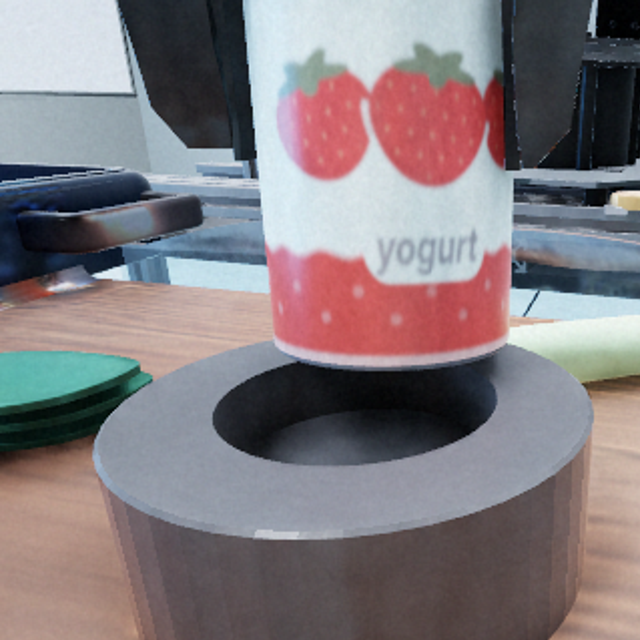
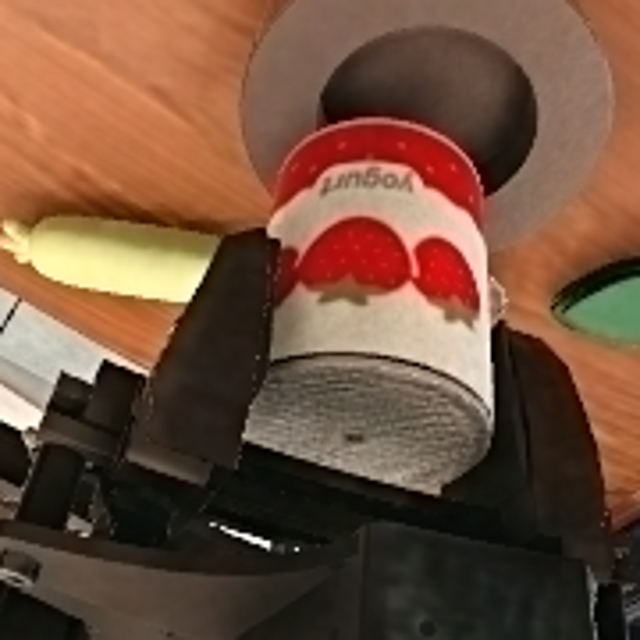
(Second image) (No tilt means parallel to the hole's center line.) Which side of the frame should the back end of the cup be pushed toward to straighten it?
Right
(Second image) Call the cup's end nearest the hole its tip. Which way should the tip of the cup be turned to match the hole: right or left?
Left
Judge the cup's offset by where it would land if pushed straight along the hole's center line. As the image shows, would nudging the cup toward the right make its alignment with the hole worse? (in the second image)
No
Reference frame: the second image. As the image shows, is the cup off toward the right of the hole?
No
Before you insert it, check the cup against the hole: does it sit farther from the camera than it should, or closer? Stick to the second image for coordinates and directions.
Farther
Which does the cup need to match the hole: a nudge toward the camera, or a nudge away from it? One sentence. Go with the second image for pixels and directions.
It needs a nudge toward the camera.
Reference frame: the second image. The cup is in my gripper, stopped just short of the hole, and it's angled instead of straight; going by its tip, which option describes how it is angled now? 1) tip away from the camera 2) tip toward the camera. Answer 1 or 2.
2
